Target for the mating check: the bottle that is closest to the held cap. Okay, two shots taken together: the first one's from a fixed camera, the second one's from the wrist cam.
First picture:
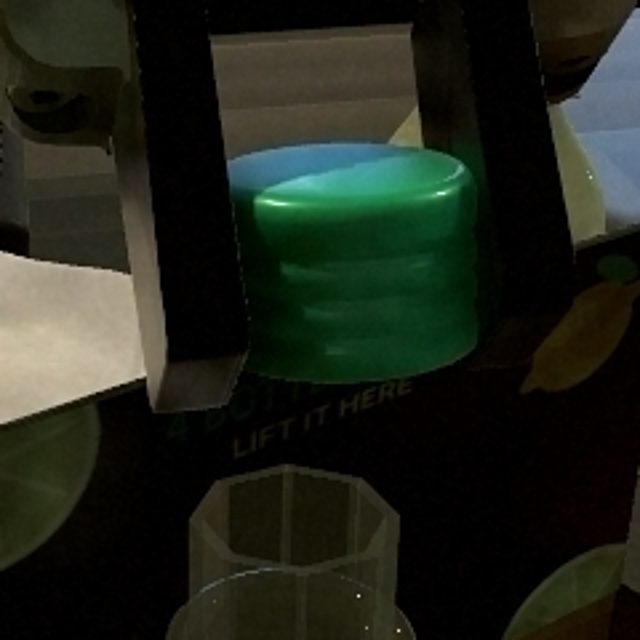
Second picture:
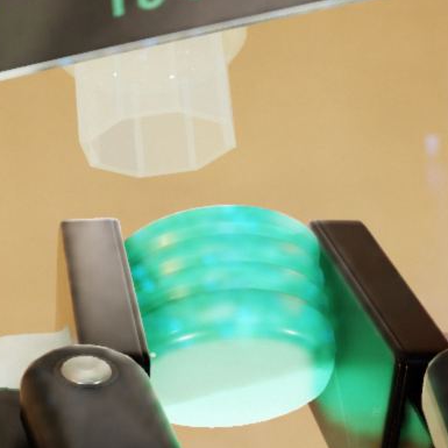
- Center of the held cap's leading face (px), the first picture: (345, 344)
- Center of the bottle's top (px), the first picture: (294, 517)
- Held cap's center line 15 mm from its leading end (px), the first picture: (340, 189)
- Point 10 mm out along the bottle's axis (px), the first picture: (297, 428)
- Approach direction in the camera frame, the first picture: [-0.05, 0.84, 0.54]
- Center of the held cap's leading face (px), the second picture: (213, 261)
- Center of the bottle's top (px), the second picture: (158, 143)
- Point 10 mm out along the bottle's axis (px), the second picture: (164, 215)
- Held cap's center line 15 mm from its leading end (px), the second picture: (226, 370)
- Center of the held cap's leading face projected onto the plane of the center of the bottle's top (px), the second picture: (200, 133)
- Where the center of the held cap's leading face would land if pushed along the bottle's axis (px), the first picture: (339, 499)

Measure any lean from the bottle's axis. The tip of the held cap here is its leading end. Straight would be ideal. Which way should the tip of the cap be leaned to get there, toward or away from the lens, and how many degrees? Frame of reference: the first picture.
Away from the lens, 11°

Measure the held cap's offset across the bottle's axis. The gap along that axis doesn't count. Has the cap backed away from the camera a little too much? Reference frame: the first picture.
Yes

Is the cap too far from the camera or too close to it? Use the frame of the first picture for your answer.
Too far from the camera, by 3.8 mm.

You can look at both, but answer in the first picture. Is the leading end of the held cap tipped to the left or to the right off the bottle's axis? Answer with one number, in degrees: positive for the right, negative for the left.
4

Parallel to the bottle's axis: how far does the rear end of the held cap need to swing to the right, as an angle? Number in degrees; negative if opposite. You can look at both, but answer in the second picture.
-1
